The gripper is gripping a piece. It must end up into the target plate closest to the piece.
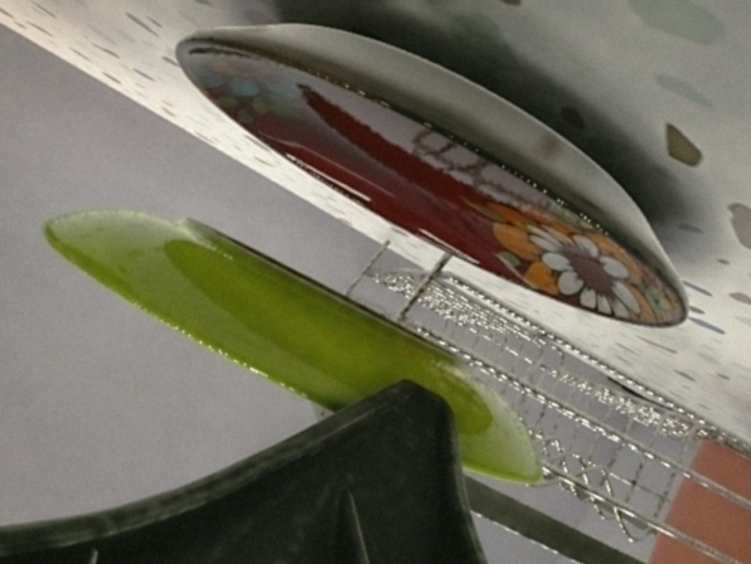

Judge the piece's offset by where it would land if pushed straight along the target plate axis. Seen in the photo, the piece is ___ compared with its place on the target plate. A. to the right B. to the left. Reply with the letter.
B
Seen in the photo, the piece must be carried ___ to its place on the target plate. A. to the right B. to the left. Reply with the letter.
A
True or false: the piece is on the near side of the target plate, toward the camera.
True
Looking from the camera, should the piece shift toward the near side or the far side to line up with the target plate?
Far side
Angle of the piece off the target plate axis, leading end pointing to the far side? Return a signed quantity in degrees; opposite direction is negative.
-1
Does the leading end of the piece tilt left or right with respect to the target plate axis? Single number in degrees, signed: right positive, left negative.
0
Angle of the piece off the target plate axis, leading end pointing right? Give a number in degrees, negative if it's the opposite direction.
0
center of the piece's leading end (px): [332, 291]
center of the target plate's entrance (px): [425, 203]
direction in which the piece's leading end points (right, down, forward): [0.46, -0.88, -0.08]
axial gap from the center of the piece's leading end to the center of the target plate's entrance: 36.0 mm
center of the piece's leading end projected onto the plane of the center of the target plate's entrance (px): [391, 179]
